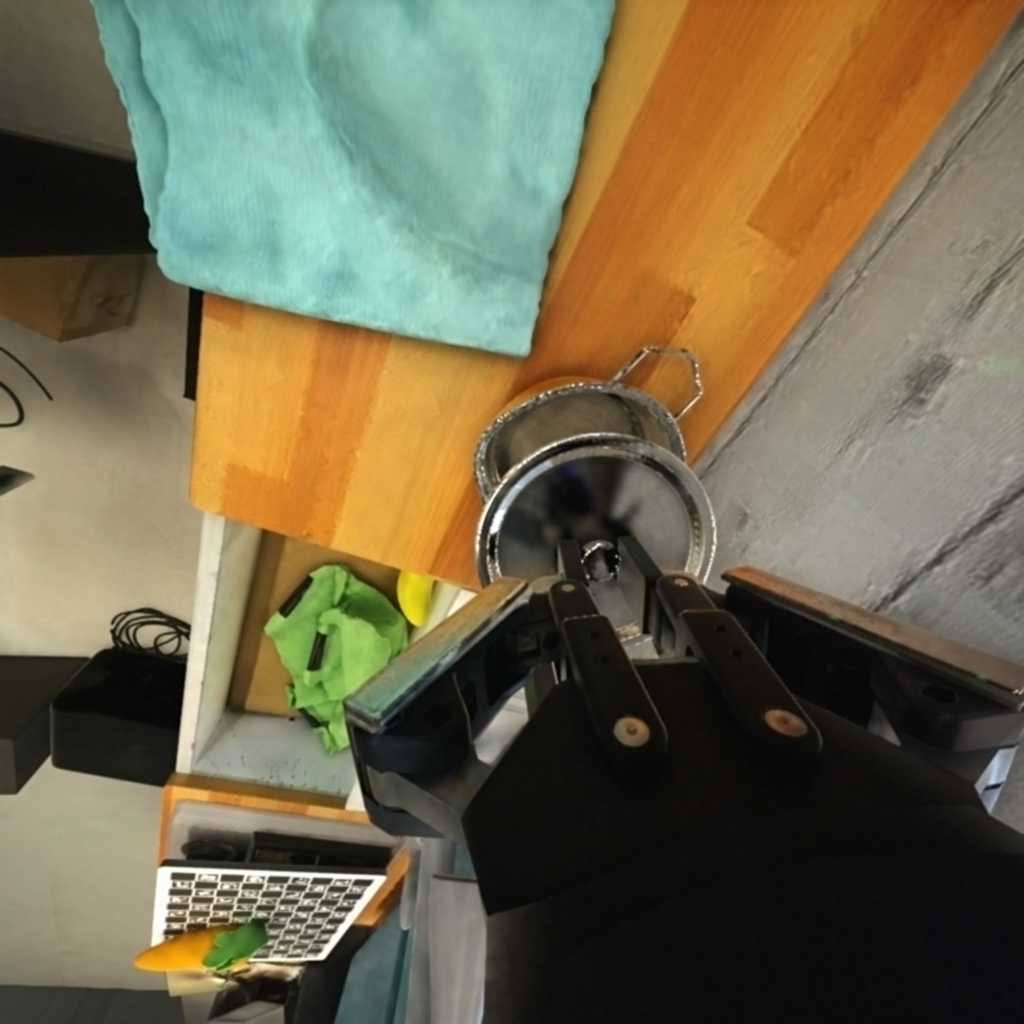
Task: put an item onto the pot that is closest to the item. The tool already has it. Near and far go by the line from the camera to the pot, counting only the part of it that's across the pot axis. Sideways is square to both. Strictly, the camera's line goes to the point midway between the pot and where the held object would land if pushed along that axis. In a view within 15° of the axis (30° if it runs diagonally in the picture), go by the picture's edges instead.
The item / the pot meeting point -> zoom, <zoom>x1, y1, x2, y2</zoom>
<zoom>440, 290, 810, 660</zoom>
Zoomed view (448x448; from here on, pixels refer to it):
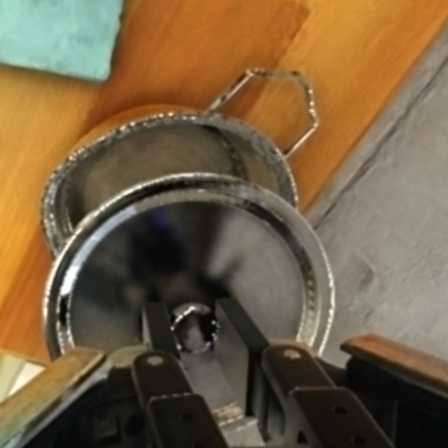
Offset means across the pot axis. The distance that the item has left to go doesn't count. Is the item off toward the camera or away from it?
away
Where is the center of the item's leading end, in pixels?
(185, 315)
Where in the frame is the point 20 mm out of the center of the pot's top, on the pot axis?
(179, 261)
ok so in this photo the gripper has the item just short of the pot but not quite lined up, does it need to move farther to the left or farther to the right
farther to the right
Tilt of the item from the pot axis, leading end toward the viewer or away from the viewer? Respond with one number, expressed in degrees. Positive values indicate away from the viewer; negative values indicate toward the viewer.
13
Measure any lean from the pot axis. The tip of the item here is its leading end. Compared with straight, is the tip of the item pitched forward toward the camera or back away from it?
The tip is pitched back away from the camera.
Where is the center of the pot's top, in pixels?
(169, 234)
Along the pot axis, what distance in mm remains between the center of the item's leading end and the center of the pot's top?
36.8 mm
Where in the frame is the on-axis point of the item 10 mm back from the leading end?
(191, 328)
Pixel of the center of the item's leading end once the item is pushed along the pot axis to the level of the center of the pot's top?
(166, 260)
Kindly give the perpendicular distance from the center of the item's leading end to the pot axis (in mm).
11.7 mm
